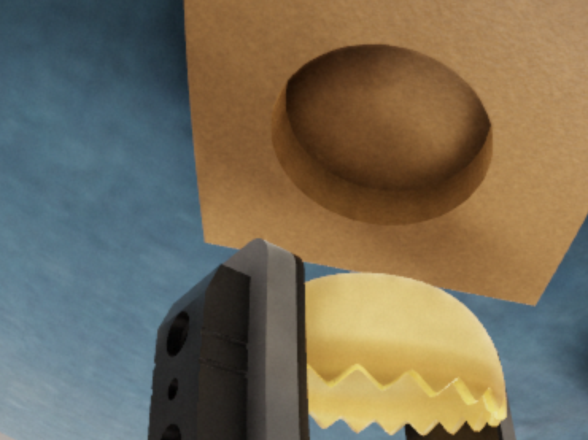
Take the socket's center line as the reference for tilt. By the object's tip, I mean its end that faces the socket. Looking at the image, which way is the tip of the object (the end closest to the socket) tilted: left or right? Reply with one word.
left

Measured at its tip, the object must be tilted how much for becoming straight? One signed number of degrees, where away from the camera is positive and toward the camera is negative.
+16°

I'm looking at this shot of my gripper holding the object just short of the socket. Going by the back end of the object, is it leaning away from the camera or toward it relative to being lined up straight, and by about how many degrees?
Away from the camera, 16°

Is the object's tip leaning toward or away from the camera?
It's leaning toward the camera.

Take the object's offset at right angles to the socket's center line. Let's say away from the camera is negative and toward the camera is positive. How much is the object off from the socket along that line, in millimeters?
-6.0 mm

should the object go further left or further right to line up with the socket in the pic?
further left

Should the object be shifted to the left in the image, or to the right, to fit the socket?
It should be shifted to the left.
